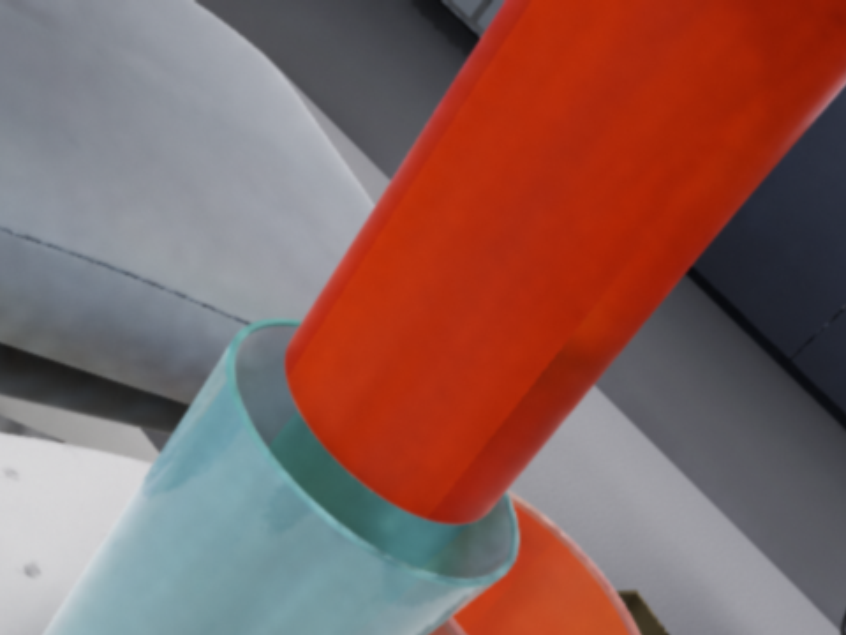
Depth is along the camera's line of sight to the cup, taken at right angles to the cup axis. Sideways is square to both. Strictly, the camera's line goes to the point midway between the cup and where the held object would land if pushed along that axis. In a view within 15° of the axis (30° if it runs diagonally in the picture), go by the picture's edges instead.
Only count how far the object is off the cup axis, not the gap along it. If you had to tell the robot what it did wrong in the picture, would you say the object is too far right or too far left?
I'd say it's too far left.

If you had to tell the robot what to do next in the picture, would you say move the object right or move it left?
I'd say move it right.

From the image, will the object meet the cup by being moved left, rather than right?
No

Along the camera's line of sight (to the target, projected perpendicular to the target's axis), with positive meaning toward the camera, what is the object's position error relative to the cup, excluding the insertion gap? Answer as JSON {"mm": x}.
{"mm": 1.7}
